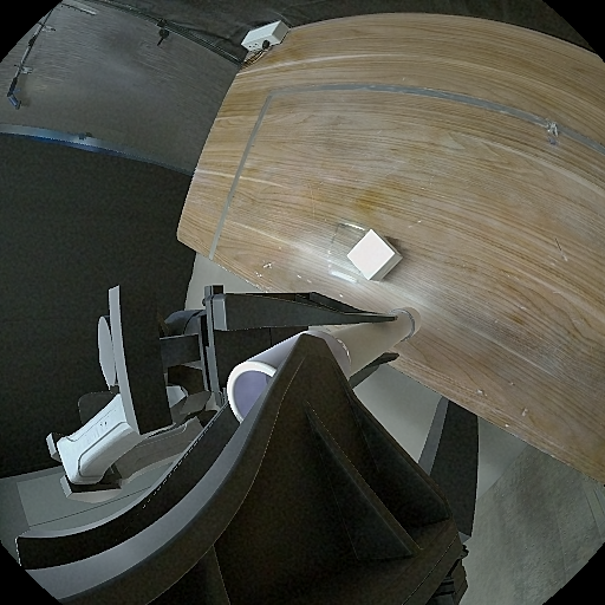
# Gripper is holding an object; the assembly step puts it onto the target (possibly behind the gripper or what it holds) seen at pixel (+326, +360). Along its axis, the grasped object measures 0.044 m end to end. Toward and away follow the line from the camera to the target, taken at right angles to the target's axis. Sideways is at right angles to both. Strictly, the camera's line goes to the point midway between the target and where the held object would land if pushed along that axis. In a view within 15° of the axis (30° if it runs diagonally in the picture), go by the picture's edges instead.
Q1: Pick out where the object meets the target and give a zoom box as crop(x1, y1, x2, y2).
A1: crop(270, 290, 390, 410)
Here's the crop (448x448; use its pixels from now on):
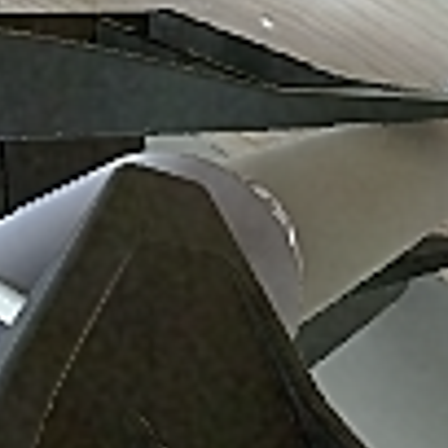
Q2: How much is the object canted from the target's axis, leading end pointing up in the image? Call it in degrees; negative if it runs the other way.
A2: 9
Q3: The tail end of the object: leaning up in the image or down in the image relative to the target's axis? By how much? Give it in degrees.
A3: 9° down
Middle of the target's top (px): (210, 264)
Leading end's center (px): (179, 276)
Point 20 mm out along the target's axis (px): (127, 301)
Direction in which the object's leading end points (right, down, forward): [0.48, -0.16, 0.86]
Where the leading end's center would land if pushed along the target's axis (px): (211, 261)
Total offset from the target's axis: 0.4 mm
